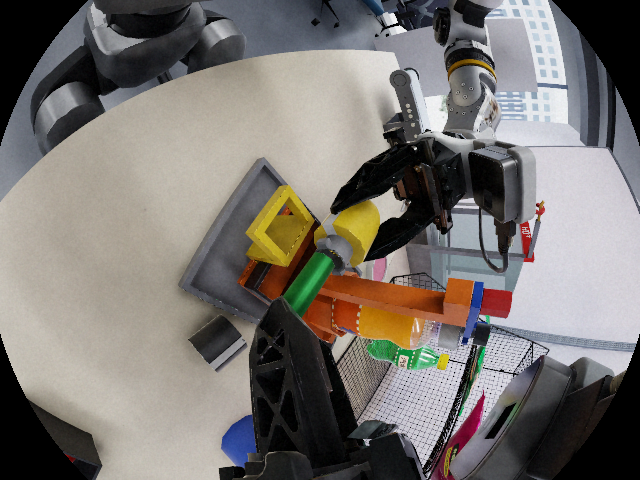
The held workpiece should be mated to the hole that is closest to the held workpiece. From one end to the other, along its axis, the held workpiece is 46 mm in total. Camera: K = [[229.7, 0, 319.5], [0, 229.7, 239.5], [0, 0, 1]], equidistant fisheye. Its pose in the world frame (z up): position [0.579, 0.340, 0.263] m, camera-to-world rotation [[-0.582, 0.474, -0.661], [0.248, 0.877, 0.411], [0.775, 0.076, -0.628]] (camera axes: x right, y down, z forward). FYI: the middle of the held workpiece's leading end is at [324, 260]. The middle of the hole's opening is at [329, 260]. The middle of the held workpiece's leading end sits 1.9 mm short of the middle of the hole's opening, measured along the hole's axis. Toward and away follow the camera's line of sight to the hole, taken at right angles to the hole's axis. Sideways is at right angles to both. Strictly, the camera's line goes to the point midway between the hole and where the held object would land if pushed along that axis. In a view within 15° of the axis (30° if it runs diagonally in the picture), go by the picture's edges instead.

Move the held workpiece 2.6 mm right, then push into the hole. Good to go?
Not yet. Swing the held workpiece's tail end 8° toward the camera, pivoting on its leading end. Then make that move, and guide it straight in.

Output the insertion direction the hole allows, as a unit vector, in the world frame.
[-0.98, -0.16, -0.09]

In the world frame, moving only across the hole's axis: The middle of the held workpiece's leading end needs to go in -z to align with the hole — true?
No

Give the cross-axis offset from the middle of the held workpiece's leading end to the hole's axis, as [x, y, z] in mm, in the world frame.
[-0.4, 1.7, 1.9]

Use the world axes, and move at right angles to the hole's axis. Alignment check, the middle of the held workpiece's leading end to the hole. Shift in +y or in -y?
+y

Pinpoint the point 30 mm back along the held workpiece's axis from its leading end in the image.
[295, 302]

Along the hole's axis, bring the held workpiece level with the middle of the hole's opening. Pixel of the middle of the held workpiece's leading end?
[325, 258]

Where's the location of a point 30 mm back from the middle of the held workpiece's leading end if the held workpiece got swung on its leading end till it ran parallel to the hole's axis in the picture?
[296, 299]
